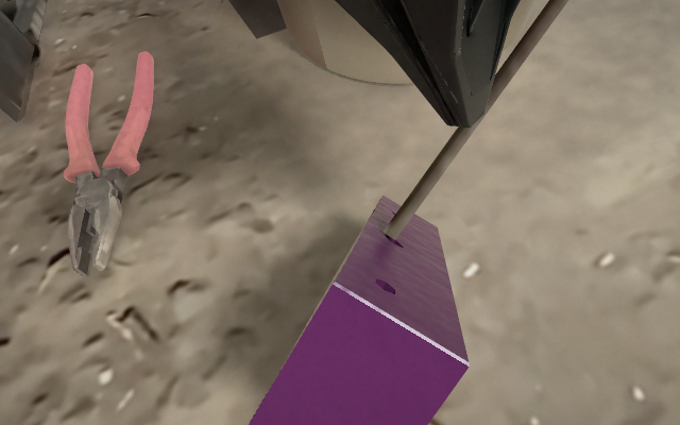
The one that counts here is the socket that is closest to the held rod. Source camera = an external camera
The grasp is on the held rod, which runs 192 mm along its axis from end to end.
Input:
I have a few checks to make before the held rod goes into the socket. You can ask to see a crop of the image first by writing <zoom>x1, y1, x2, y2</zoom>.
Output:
<zoom>360, 140, 500, 280</zoom>
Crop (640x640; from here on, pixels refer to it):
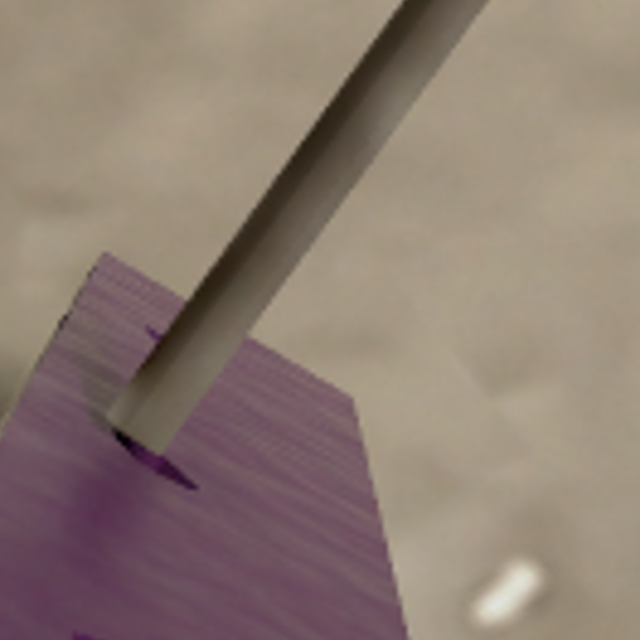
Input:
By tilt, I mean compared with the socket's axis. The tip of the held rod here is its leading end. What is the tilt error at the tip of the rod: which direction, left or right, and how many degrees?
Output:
Left, 4°
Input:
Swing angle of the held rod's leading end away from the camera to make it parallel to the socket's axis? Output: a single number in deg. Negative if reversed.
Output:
7
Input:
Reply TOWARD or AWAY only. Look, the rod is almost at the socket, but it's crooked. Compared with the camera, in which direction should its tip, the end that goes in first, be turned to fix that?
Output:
AWAY
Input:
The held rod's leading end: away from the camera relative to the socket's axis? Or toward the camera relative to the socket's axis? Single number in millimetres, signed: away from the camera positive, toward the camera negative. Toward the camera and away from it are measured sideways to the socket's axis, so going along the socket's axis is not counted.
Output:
-1
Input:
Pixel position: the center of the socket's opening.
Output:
(157, 462)
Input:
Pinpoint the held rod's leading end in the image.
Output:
(127, 433)
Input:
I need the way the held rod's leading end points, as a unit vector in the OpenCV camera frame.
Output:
[-0.57, 0.81, 0.11]
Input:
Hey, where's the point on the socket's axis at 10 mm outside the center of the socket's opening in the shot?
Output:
(234, 339)
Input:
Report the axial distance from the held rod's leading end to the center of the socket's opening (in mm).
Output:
1 mm
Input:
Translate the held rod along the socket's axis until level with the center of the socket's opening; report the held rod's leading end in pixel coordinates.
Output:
(120, 445)
